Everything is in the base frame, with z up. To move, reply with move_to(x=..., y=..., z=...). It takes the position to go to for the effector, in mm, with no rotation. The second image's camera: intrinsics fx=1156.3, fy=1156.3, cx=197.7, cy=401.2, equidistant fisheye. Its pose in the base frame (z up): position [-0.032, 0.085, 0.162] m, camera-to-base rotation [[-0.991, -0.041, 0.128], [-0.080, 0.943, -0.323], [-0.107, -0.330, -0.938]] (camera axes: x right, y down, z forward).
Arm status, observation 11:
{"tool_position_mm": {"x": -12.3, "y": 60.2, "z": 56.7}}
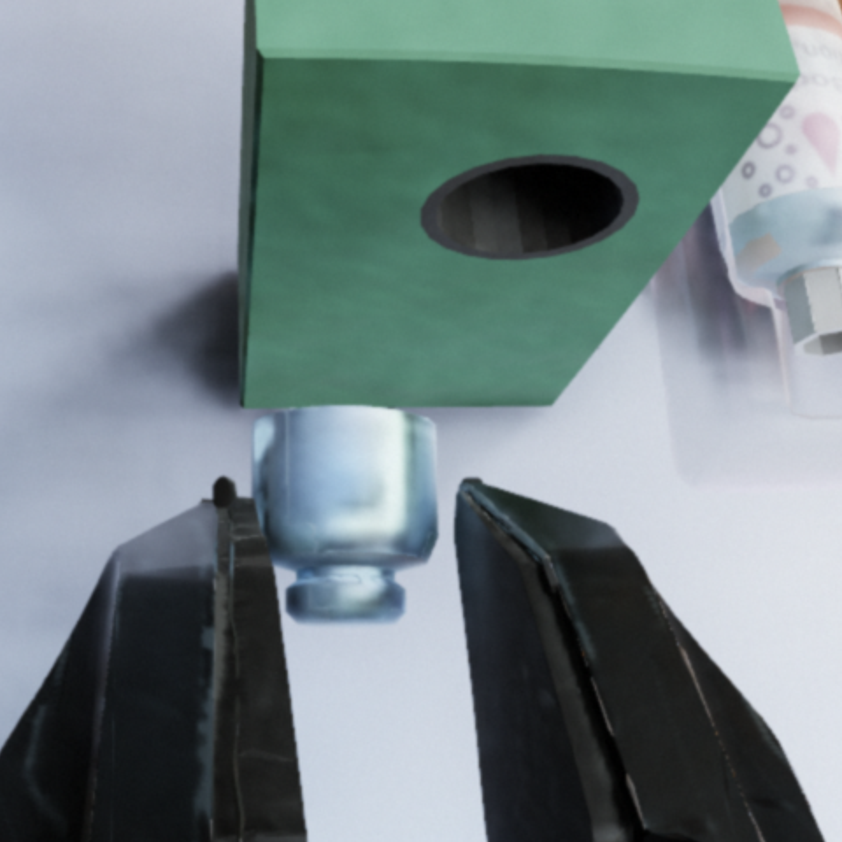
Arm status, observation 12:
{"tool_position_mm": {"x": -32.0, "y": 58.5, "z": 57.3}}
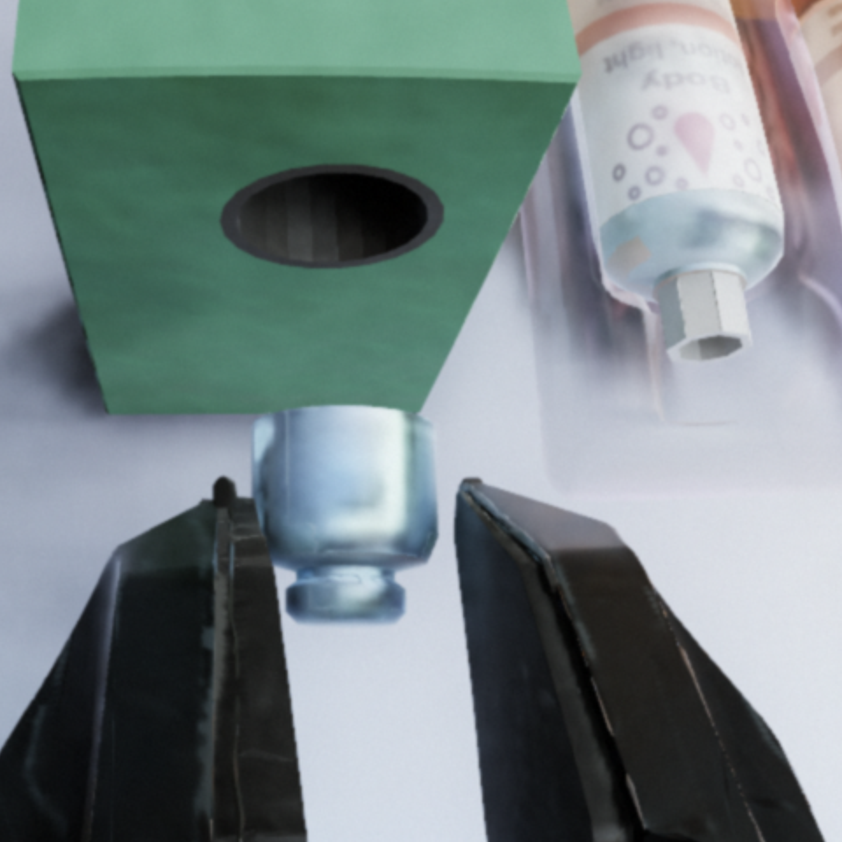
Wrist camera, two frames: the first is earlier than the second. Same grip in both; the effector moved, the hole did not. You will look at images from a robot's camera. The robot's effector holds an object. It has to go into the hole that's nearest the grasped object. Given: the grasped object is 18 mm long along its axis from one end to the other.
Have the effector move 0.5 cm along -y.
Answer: move_to(x=-32.0, y=53.5, z=57.3)

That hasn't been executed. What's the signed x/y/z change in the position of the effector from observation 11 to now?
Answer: {"x": -19.7, "y": -1.7, "z": 0.6}
